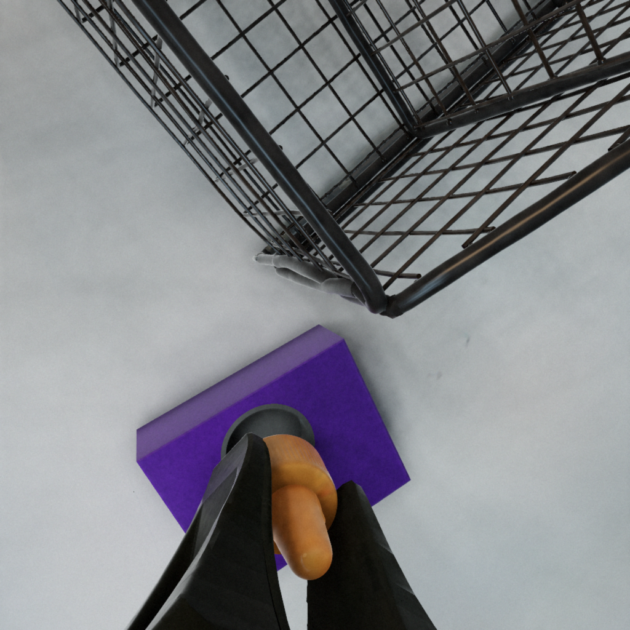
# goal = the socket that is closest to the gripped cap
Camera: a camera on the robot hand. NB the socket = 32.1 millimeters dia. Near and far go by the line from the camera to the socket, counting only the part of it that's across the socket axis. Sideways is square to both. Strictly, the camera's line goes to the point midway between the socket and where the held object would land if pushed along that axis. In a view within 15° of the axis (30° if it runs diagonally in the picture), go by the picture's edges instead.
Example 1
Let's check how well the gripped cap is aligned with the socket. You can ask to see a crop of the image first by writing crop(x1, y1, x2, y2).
crop(120, 390, 350, 620)
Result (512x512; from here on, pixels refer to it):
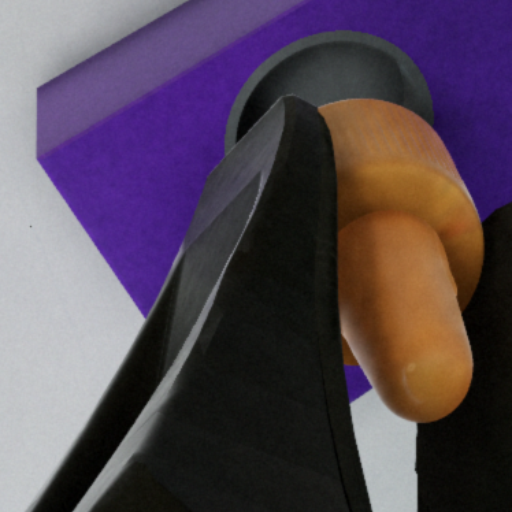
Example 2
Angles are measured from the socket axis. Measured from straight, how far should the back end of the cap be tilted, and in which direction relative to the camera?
2°, away from the camera
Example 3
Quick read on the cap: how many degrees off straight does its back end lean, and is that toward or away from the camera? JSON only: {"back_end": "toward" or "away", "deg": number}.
{"back_end": "toward", "deg": 2}
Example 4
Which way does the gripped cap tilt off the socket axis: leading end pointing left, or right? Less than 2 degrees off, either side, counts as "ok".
right
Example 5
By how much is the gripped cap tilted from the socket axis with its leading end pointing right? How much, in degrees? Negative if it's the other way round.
3
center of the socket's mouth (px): (332, 133)
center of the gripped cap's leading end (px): (350, 196)
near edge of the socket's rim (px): (289, 56)
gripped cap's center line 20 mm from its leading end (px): (381, 268)
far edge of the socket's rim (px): (372, 206)
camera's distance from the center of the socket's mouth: 19.5 cm
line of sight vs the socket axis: 28 degrees
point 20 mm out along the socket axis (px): (364, 188)
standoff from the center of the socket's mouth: 21 mm
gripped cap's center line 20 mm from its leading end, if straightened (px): (389, 267)
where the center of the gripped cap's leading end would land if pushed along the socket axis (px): (318, 137)
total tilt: 3 degrees
